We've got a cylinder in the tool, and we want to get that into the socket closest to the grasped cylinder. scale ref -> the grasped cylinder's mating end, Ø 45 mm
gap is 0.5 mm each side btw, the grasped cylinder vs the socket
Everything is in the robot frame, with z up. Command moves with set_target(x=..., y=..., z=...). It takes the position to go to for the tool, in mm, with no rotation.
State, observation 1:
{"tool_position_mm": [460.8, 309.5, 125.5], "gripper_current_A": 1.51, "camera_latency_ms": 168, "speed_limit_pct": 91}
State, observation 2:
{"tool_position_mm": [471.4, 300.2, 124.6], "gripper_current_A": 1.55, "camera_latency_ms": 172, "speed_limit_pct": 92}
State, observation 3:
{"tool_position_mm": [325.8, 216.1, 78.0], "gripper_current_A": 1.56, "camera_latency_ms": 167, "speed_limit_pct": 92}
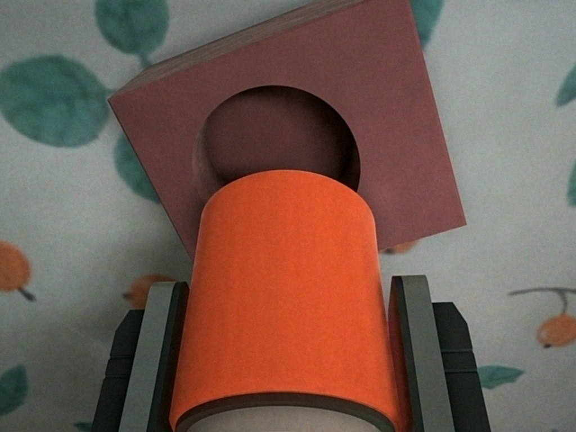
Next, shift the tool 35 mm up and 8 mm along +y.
set_target(x=325.8, y=224.1, z=113.0)
